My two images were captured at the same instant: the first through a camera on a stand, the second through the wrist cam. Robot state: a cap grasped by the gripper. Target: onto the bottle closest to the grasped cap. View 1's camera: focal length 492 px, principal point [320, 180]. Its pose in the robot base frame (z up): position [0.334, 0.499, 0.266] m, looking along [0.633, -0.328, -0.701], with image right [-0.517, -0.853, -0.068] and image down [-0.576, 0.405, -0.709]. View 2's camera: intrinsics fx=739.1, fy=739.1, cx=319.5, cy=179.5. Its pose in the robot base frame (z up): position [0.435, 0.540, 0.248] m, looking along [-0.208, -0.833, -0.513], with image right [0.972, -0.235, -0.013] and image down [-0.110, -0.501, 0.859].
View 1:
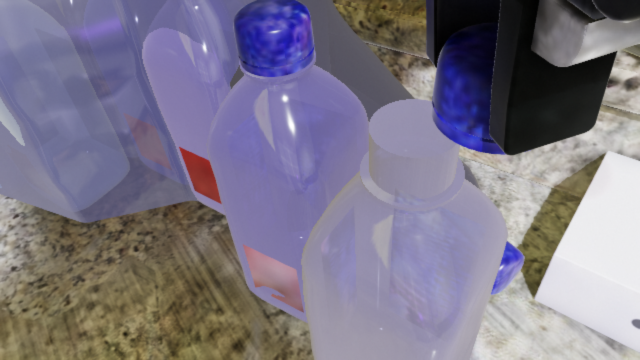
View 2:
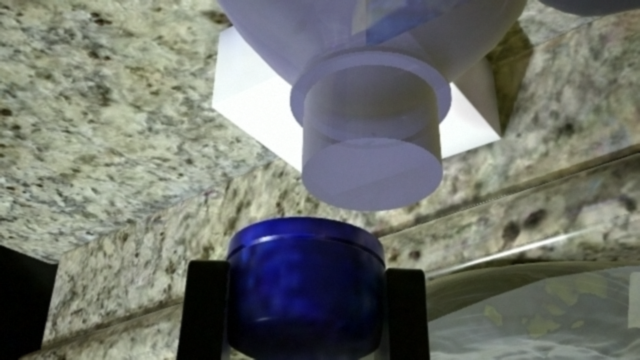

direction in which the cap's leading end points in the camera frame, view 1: [0.06, 0.70, 0.71]
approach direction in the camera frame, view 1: [0.07, 0.71, 0.70]
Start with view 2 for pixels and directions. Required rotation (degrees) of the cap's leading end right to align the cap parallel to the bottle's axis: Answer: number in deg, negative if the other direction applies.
-1
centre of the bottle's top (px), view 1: [414, 126]
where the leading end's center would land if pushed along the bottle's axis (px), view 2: [307, 216]
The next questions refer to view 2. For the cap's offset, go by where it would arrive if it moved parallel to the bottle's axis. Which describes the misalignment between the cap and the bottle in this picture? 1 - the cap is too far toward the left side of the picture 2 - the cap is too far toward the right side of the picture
1
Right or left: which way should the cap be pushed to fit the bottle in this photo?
It should be pushed to the right.
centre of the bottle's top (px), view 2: [371, 178]
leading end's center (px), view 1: [491, 114]
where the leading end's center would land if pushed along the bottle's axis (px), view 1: [486, 138]
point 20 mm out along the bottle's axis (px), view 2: [374, 278]
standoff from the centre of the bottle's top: 8.2 mm
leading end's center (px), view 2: [306, 252]
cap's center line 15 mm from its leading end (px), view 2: [303, 326]
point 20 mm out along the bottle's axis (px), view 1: [420, 63]
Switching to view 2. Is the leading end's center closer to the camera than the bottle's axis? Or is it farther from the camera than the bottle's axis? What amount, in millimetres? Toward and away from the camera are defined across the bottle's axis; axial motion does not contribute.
farther, 14.9 mm
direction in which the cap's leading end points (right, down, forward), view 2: [0.03, -0.86, 0.51]
